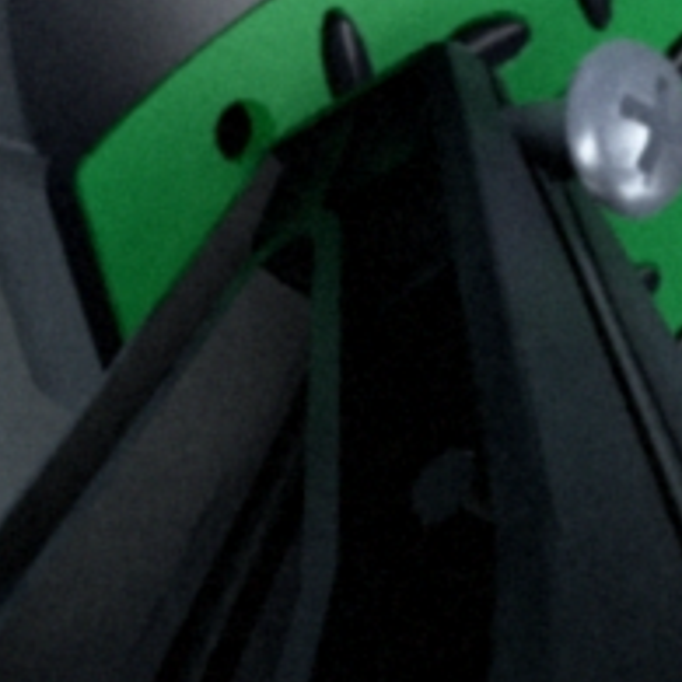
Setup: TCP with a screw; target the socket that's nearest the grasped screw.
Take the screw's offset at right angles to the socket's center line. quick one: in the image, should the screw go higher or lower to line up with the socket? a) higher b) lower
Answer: a
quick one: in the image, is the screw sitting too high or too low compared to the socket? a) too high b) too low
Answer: b
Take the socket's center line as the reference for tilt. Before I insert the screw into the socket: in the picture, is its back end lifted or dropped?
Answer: Lifted
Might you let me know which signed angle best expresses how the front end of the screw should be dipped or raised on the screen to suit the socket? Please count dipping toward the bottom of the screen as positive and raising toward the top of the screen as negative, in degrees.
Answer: -9°
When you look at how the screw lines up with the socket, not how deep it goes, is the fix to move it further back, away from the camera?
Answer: No
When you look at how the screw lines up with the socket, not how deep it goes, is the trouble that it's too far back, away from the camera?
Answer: Yes
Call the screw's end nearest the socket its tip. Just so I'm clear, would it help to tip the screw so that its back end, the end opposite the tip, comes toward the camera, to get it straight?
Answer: Yes
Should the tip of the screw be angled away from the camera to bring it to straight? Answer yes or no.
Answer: yes
